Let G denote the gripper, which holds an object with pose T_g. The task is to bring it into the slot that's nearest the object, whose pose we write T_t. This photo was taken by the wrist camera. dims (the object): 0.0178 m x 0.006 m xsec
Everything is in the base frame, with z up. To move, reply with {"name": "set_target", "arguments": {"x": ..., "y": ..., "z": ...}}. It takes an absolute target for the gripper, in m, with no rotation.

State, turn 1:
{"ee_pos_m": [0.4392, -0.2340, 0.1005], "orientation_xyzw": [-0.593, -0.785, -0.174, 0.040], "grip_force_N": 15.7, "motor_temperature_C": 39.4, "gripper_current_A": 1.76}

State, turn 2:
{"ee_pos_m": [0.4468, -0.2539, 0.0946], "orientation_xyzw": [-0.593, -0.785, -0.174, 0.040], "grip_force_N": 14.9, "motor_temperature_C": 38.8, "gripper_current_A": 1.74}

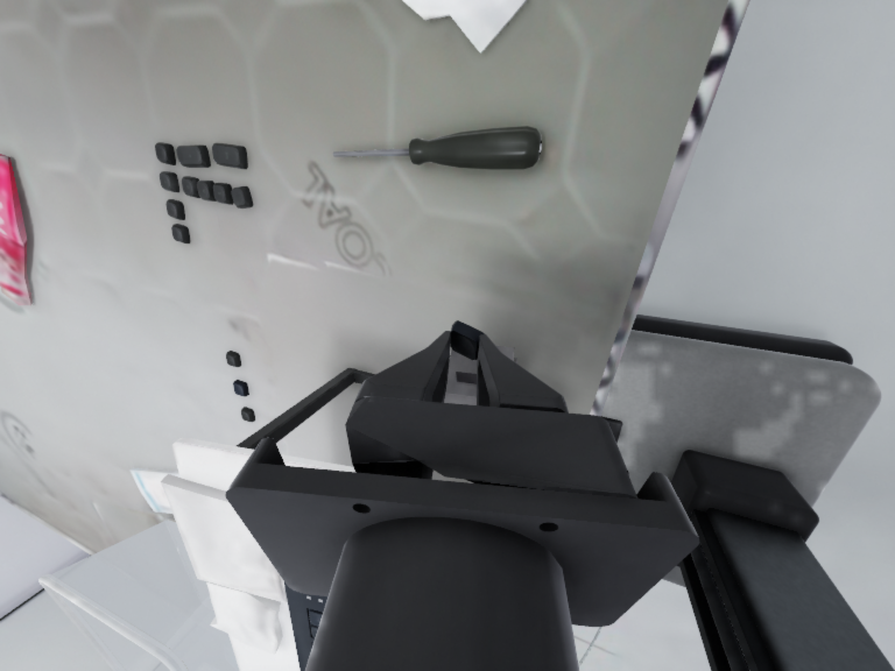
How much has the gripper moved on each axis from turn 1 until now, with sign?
[0.0076, -0.0199, -0.0059]

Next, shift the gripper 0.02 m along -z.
{"name": "set_target", "arguments": {"x": 0.4468, "y": -0.2539, "z": 0.0746}}

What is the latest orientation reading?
[-0.593, -0.785, -0.174, 0.040]
